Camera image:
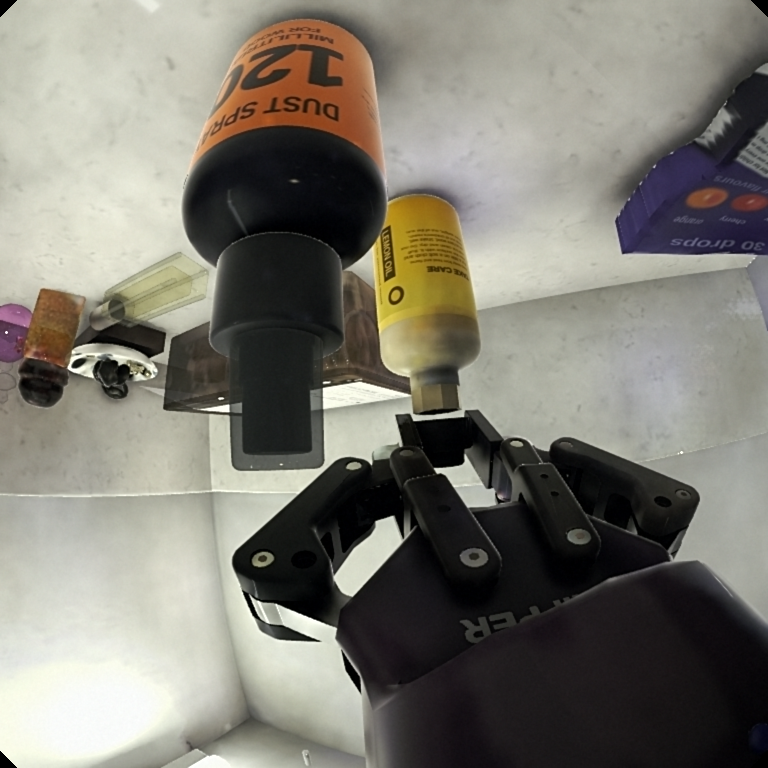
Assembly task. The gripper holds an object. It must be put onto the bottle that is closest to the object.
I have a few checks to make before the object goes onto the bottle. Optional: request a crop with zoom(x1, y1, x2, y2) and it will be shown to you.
zoom(390, 380, 490, 480)
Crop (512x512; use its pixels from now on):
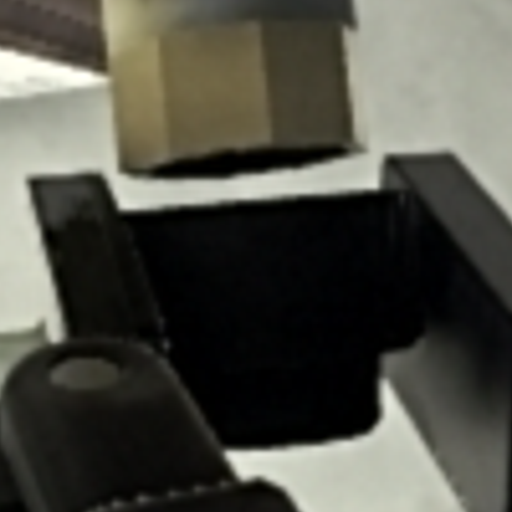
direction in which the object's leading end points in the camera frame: [-0.07, -0.99, 0.12]
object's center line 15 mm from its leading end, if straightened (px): x=273, y=374
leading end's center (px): x=256, y=200
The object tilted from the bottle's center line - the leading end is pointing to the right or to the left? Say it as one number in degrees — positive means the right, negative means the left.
1
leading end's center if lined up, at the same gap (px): x=249, y=201
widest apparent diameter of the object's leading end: 316 px
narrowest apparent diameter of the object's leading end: 6 px
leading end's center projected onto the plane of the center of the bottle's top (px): x=252, y=162
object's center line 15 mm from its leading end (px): x=269, y=373
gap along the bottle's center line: 0.003 m
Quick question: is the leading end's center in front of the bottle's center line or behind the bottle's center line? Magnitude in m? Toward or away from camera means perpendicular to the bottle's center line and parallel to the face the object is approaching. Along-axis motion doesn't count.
Hard to tell from this view: somewhere between 0.005 m in front and 0.011 m behind. A closer look or another angle would help.
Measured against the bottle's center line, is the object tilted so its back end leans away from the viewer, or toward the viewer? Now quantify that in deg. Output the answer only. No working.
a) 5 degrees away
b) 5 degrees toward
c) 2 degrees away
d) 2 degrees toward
a
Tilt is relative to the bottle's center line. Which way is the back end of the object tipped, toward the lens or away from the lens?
Away from the lens
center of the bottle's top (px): x=245, y=162
